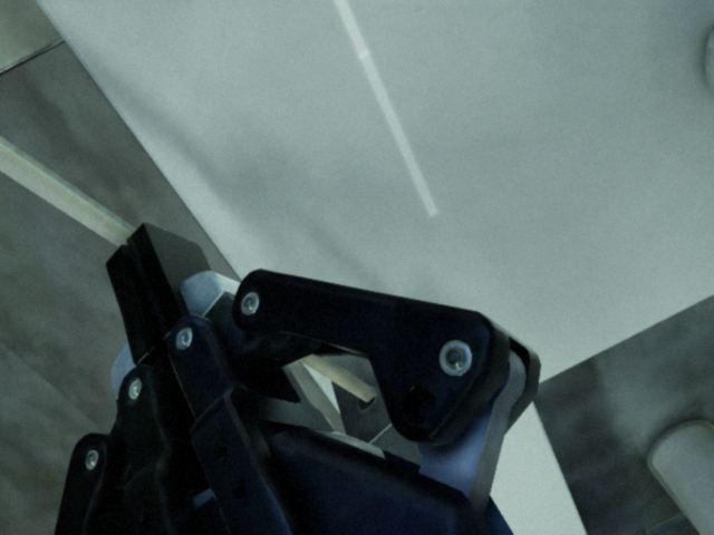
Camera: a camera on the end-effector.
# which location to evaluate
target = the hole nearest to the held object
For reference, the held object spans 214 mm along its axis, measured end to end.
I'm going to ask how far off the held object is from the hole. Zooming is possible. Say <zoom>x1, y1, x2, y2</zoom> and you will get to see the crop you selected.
<zoom>320, 340, 440, 460</zoom>
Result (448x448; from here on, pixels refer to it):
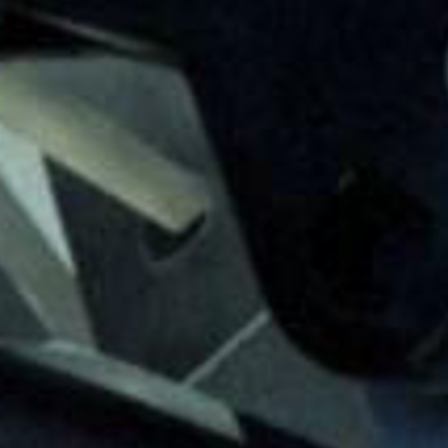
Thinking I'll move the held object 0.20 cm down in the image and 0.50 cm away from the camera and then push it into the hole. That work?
Not yet. Swing the held object's rear end 3° down in the image, pivoting on its leading end. Then make that move, and guide it straight in.
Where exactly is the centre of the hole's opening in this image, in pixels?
[174, 222]
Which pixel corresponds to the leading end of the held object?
[185, 205]
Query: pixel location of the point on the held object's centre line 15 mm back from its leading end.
[82, 137]
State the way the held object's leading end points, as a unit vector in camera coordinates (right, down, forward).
[0.66, 0.54, 0.52]
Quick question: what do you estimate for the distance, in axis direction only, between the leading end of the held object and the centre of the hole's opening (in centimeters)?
0.37 cm
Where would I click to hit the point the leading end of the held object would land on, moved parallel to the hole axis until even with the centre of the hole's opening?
[211, 220]
